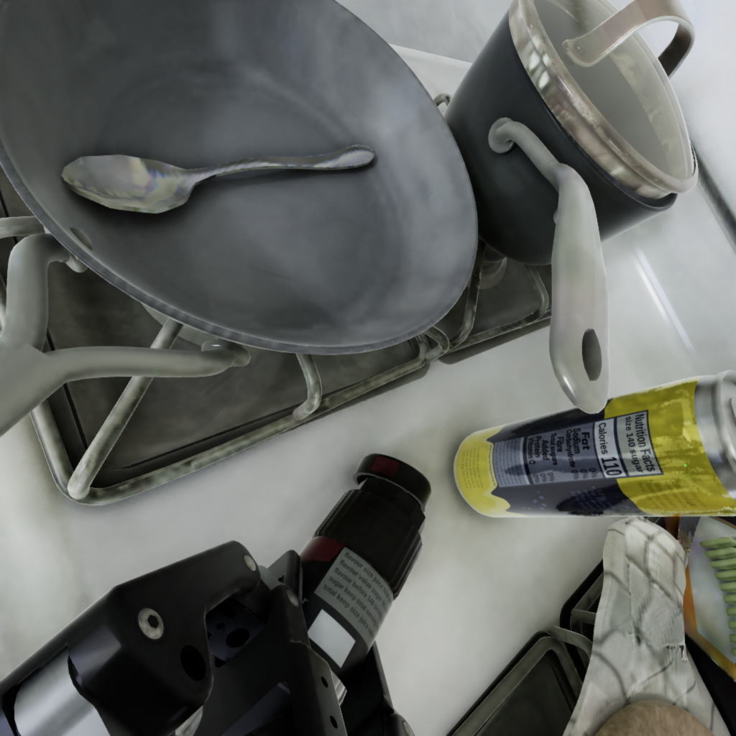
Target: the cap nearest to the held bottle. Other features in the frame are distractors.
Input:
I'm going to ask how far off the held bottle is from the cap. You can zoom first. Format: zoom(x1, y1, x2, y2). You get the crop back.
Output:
zoom(240, 390, 520, 670)
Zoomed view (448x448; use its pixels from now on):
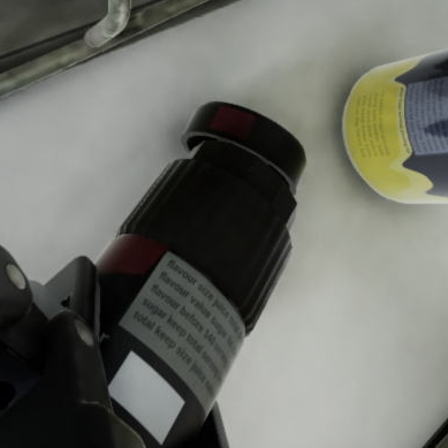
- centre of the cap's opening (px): (237, 166)
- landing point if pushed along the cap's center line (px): (255, 153)

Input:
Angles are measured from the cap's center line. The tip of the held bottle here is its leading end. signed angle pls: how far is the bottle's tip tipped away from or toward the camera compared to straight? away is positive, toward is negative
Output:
+12°
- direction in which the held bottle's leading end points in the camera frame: [0.52, -0.55, 0.65]

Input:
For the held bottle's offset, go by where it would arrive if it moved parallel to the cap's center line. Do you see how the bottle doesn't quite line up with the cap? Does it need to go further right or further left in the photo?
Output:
It needs to go further left.

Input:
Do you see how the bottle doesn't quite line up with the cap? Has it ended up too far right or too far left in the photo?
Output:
It's ended up too far right.

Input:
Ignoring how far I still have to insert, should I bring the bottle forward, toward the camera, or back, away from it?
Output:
I should bring it back.
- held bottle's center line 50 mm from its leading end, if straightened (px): (165, 362)
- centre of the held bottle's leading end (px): (243, 183)
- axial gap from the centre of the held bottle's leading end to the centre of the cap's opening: 10 mm
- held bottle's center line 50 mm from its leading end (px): (144, 340)
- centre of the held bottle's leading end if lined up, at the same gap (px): (224, 193)
